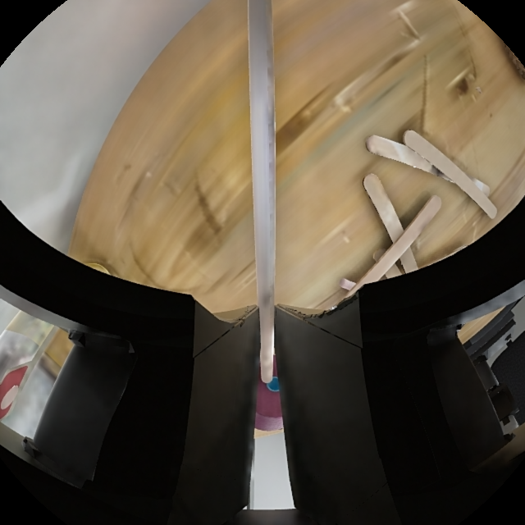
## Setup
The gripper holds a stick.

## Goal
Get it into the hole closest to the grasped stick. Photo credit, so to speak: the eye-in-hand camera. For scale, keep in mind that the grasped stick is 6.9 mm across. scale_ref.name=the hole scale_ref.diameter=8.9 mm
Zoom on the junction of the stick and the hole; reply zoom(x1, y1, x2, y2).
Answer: zoom(210, 320, 310, 420)
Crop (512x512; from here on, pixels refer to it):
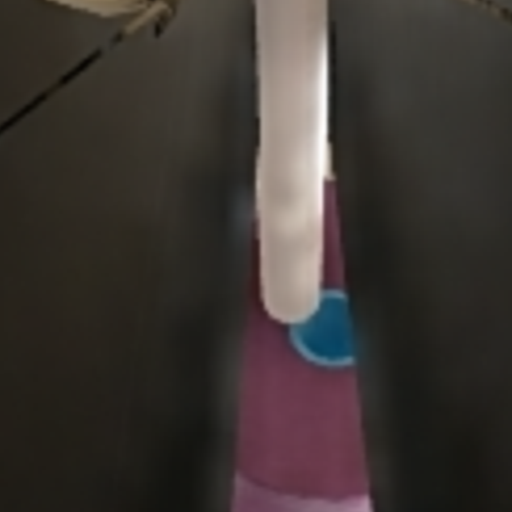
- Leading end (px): [291, 299]
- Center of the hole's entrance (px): [332, 327]
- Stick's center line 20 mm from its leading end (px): [290, 217]
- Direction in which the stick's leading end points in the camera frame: [0.02, 0.84, 0.54]
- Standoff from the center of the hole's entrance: 2.3 mm
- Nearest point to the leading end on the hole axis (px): [335, 320]
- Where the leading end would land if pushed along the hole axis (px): [288, 307]
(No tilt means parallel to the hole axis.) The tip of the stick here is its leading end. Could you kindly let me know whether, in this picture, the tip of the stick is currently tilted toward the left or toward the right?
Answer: The tip is tilted toward the right.
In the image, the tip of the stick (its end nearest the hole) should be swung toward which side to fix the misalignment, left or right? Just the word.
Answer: left
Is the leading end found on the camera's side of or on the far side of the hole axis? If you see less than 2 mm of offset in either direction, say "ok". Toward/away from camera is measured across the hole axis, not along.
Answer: ok
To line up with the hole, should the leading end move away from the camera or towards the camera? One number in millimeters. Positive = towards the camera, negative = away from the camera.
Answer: 0.8
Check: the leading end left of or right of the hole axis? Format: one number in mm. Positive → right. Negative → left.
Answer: -6.0
